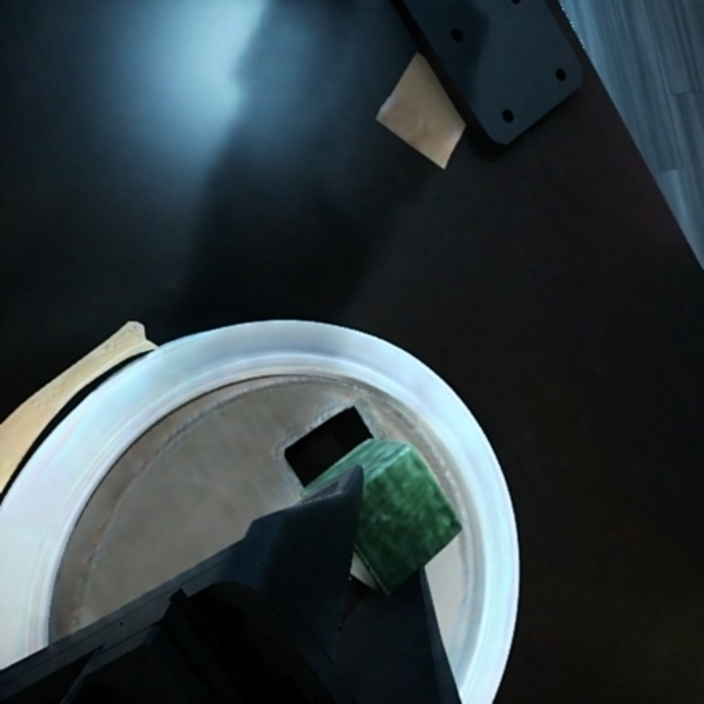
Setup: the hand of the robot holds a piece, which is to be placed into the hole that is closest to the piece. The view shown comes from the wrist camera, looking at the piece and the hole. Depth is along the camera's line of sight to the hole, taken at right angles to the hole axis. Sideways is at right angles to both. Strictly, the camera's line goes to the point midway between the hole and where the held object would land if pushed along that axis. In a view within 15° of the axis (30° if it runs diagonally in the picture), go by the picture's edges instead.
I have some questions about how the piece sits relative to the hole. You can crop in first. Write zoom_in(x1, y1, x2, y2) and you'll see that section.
zoom_in(200, 330, 500, 630)
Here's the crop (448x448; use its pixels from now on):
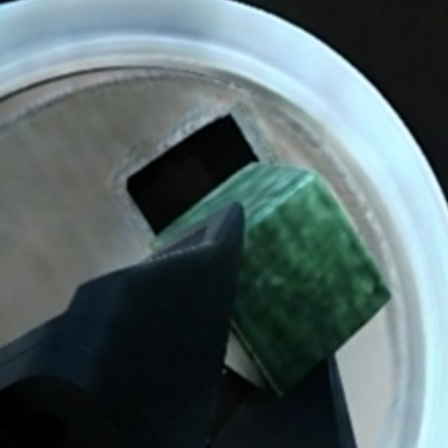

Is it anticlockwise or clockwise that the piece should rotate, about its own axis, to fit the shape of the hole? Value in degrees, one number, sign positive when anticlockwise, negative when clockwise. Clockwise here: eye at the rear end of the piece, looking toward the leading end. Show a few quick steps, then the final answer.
Across its leading end, its midline runs from (181, 304) to (287, 215)
Matched to the hole, that would run from (180, 302) to (288, 216)
So it's rolled about 1° anticlockwise
Final answer: -1

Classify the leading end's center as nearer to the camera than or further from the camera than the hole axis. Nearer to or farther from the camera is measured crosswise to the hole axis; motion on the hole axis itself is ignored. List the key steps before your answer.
Leading end at (236, 258), hole at (220, 203)
Gap along the axis ≈ 22.0 mm
Pushed straight in, it lands at (198, 242)
Its miss has a component of 8.6 px nearer to the camera
Scale that way ≈ 3.91 px/mm
Offset = 8.6 / 3.91 = 2.2 mm
Final answer: Nearer

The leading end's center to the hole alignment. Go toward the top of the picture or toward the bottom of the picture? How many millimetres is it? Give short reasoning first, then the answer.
Leading end at (236, 258), hole at (220, 203)
Gap along the axis ≈ 22.0 mm
Pushed straight in, it lands at (198, 242)
Its miss has a component of 43.7 px toward the bottom of the picture
Scale that way ≈ 4.37 px/mm
Offset = 43.7 / 4.37 = 10.0 mm
Final answer: Up, 10.0 mm

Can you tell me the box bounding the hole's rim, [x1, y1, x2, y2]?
[120, 98, 311, 313]

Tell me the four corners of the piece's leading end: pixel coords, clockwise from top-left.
(142, 244), (252, 158), (322, 271), (219, 362)

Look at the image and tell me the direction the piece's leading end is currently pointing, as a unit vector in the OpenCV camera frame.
[-0.38, 0.09, 0.92]
